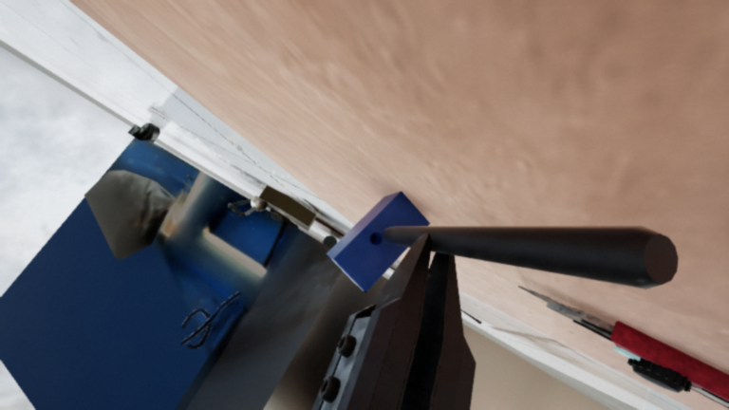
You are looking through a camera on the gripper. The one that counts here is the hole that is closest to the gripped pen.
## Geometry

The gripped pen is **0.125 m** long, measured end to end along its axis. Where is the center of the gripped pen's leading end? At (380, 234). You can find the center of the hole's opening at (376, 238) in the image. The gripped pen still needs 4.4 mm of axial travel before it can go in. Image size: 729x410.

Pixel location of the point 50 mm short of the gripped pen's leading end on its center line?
(420, 237)

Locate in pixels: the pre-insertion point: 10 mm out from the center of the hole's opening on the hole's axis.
(381, 239)

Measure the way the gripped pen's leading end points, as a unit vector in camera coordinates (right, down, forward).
[-0.26, 0.07, 0.96]

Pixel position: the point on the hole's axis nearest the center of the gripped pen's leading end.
(378, 239)

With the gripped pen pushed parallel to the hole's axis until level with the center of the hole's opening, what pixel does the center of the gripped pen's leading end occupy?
(378, 234)

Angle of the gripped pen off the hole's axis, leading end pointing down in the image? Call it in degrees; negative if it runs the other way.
0

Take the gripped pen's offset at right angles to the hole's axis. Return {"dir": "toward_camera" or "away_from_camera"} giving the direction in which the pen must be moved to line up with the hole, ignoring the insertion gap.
{"dir": "toward_camera"}

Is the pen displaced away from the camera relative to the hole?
Yes
